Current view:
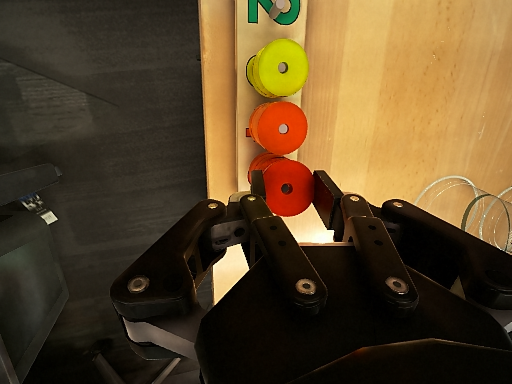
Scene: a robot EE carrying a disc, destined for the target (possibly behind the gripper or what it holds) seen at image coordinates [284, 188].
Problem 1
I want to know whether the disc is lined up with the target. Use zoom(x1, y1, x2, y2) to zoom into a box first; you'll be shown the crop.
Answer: zoom(240, 140, 340, 240)
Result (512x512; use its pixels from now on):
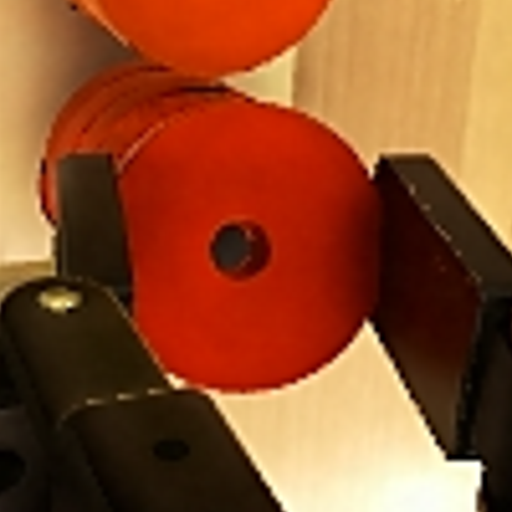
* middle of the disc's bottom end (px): [230, 243]
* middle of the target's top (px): [227, 247]
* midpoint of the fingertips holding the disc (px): [235, 220]
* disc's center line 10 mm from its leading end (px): [245, 249]
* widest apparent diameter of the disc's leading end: 278 px
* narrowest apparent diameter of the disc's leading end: 271 px
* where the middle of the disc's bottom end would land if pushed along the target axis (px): [213, 225]
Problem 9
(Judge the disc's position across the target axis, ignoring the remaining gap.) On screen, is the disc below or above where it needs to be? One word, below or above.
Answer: above
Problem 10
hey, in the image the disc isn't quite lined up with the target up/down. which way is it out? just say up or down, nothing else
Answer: up
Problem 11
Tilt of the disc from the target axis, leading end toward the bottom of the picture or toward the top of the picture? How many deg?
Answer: down, 13°
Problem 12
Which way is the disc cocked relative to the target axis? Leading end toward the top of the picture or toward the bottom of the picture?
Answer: down
